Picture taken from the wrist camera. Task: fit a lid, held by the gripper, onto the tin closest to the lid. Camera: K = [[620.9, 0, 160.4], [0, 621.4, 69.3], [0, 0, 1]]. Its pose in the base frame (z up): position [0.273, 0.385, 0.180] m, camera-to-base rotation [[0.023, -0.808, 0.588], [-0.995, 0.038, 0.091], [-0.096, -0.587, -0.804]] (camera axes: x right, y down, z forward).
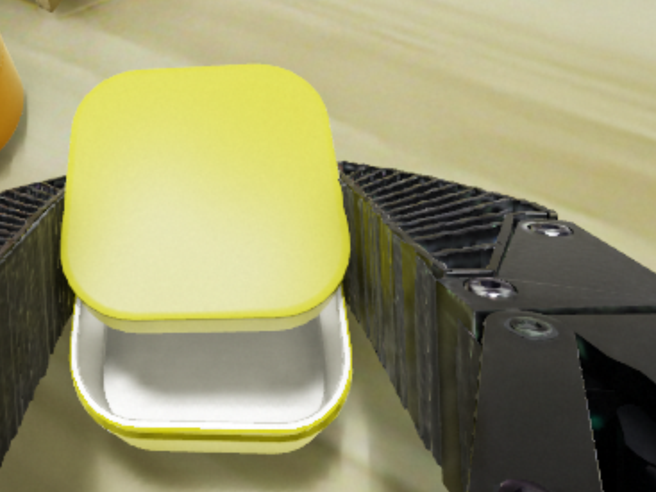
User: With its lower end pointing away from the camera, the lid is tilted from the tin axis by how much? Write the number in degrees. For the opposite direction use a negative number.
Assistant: 1

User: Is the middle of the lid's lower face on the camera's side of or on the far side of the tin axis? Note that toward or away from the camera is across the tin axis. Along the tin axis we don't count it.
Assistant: Far side

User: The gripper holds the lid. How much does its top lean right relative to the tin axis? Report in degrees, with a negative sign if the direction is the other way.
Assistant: 0

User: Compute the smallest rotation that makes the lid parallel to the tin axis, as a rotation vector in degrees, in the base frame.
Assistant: [0, 1, 0]

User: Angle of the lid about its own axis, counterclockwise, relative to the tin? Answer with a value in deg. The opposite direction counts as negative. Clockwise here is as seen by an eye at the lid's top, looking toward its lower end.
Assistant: 1

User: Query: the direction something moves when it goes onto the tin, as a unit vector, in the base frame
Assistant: [0.00, 0.00, -1.00]

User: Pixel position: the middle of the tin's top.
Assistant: [206, 280]

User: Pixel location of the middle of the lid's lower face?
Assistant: [201, 198]

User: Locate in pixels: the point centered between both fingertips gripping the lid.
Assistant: [203, 220]

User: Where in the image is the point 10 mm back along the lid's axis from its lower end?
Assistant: [200, 178]

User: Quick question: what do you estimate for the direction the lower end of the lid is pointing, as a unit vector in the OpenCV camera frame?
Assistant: [0.09, 0.57, 0.82]

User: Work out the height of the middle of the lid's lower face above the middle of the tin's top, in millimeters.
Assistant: 1

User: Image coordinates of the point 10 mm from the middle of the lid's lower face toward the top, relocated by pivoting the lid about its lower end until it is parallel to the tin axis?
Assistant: [199, 177]

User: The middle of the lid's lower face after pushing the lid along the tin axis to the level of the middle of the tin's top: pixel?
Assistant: [202, 199]

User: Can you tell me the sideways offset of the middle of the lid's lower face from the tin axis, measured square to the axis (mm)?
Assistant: 17
